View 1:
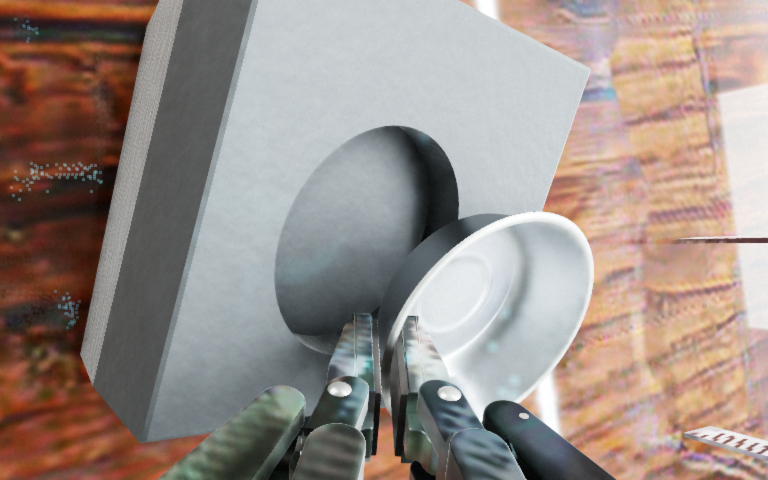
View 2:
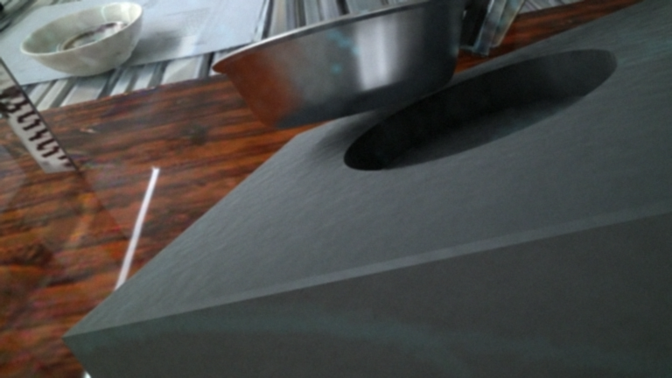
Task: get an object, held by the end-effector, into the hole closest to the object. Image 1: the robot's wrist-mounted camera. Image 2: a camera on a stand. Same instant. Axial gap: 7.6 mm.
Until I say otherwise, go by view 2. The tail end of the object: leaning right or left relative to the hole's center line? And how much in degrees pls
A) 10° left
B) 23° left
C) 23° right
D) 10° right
D

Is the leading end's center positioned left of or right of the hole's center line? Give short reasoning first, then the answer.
Leading end at x=357, y=109, hole at x=465, y=106
Gap along the axis ≈ 7.6 mm
Pushed straight in, it lands at x=367, y=131
Its miss has a component of 99.3 px left
Scale that way ≈ 3.63 px/mm
Offset = 99.3 / 3.63 = 27.4 mm
Answer: Left

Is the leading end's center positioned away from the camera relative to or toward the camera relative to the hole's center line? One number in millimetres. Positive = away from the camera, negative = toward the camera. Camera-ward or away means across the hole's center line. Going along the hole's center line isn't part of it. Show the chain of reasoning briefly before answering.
View 2: leading end at x=357, y=109, hole at x=465, y=106
View 1: leading end at x=452, y=293, hole at x=376, y=244
Let g be the gap along the axis, d the offset away from view 2's camera, and s the offset to the right in view 2
s ≈ -27.4 mm
In view 2 it looks 11.0 mm out along the axis: 0.97 g + 0.23 d + 0.03 s = 11.0
In view 1 it looks 2.8 mm across the axis (down is positive): 0.87 d + 0.5 s = 2.8
Solving: g = 7.7 mm, d = 19.0 mm
Answer: 19.0

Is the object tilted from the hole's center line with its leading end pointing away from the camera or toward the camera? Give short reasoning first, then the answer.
If it were straight, the object would be seen about 81° from end-on
It's seen about 87° from end-on
Its tail end leans 87 - 81 = 6° away from the camera, so its leading end points toward the camera
Answer: Toward
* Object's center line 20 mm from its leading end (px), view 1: x=492, y=329
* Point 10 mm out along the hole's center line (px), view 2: x=452, y=69
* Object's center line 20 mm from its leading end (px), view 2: x=342, y=41
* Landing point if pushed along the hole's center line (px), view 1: x=434, y=284
